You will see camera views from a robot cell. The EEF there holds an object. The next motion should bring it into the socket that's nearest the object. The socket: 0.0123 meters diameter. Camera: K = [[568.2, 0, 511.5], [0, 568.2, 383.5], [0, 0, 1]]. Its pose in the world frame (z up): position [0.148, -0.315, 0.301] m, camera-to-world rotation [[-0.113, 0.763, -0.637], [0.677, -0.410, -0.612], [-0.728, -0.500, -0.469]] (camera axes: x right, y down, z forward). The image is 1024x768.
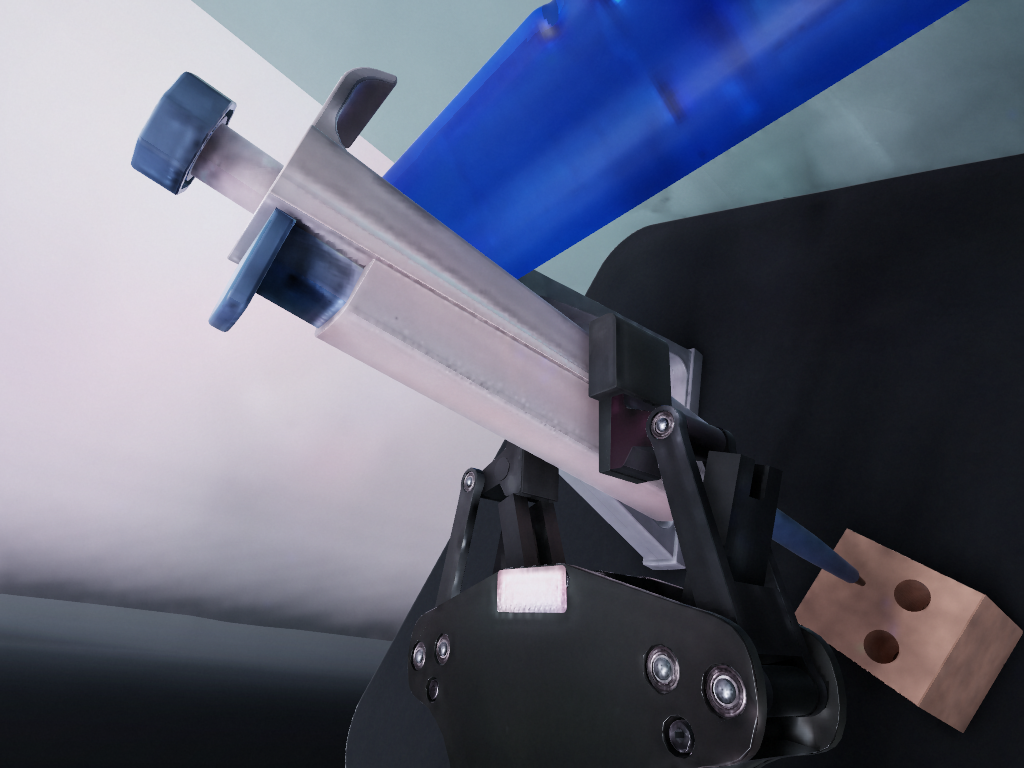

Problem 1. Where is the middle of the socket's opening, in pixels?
(912, 595)
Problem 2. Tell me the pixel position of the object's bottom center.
(861, 582)
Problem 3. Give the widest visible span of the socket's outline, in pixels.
37
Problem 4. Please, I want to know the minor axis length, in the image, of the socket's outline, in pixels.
31
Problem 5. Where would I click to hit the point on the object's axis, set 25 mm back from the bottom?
(828, 560)
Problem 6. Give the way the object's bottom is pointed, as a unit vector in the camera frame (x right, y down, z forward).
[0.74, 0.47, 0.47]
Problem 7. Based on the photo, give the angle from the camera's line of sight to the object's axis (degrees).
26
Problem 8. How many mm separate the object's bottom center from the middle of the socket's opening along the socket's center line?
30 mm
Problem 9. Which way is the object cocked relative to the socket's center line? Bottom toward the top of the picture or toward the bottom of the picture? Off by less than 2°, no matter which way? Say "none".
none
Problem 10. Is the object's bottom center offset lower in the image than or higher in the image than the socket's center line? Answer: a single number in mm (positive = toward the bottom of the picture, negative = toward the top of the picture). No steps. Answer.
3
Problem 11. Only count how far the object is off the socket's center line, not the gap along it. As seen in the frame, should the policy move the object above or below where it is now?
Above
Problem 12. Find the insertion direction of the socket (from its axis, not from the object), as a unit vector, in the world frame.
[0.00, 0.00, -1.00]
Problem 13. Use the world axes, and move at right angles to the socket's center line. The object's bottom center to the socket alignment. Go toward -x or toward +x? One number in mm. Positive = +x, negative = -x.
-4
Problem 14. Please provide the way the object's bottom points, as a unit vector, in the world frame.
[-0.03, 0.02, -1.00]
